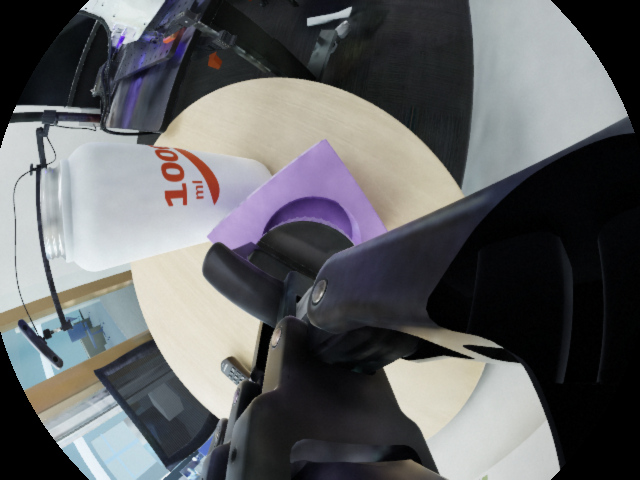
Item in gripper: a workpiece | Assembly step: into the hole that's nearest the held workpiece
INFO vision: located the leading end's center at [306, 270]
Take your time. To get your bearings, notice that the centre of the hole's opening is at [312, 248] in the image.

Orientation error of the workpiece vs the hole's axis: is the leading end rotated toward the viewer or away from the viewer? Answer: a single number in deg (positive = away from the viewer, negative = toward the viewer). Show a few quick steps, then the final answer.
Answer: Leading end at [306, 270]
10 mm back along its center line: [305, 275]
If it were straight, that would be at [309, 277]
The difference has a component of 2.4 px toward the viewer
At about 1.48 px/mm, that's 2.4 / 1.48 = 1.6 mm
Its back end leans asin(1.6 / 10) = 9° that way, so its leading end points away from the viewer
So: 9
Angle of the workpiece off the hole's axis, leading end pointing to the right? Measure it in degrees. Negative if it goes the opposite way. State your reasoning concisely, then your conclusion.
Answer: Leading end at [306, 270]
10 mm back along its center line: [305, 275]
If it were straight, that would be at [309, 277]
The difference has a component of 2.4 px to the left
At about 1.68 px/mm, that's 2.4 / 1.68 = 1.4 mm
Its back end leans asin(1.4 / 10) = 8° that way, so its leading end points to the right
So: 8
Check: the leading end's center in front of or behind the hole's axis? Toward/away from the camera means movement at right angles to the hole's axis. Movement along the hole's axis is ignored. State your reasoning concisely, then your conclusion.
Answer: Leading end at [306, 270], hole at [312, 248]
Gap along the axis ≈ 13.6 mm
Pushed straight in, it lands at [304, 261]
Its miss has a component of 9.6 px away from the viewer
Scale that way ≈ 1.34 px/mm
Offset = 9.6 / 1.34 = 7.2 mm
So: Behind
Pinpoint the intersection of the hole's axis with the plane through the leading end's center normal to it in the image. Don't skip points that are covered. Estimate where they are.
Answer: [316, 255]
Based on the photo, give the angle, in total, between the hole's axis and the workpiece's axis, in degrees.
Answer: 13
